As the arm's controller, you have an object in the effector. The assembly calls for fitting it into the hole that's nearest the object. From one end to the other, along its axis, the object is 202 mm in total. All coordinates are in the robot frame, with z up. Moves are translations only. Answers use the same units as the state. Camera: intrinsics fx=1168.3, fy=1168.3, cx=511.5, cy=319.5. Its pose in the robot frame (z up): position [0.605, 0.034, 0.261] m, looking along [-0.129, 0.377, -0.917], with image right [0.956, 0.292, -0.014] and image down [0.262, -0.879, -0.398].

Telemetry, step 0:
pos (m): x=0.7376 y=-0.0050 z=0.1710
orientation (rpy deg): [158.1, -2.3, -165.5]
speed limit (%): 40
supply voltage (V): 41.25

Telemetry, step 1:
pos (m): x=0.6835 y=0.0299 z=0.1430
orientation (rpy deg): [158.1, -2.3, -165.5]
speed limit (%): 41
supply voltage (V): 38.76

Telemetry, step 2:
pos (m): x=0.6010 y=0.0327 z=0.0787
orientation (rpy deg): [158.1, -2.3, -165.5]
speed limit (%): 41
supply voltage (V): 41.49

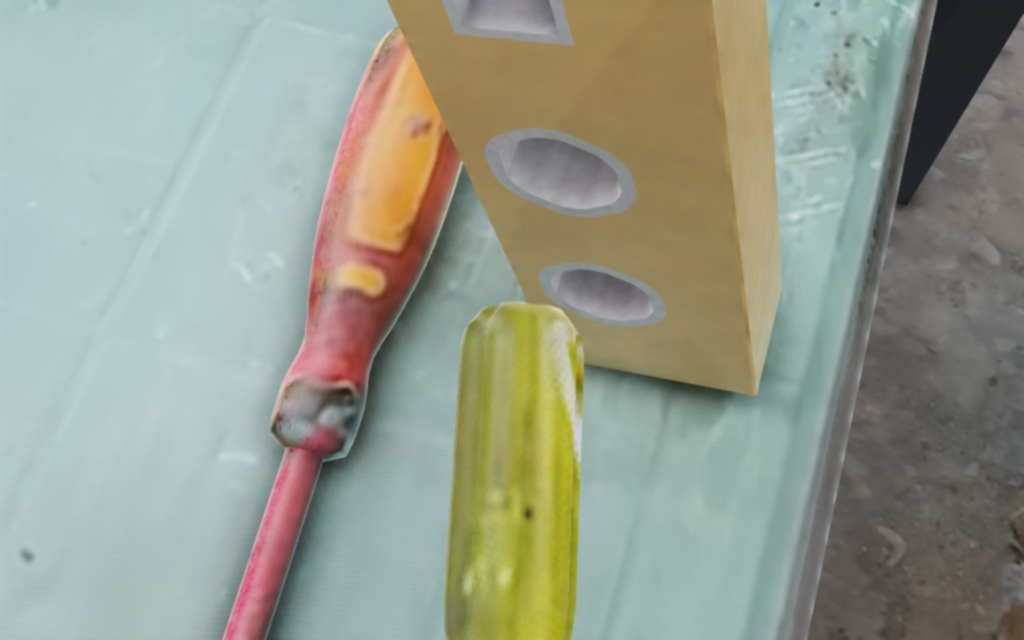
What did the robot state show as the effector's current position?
x=0.6010 y=0.0327 z=0.0787
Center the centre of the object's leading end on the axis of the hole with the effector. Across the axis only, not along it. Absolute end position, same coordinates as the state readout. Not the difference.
x=0.5984 y=0.0327 z=0.0699
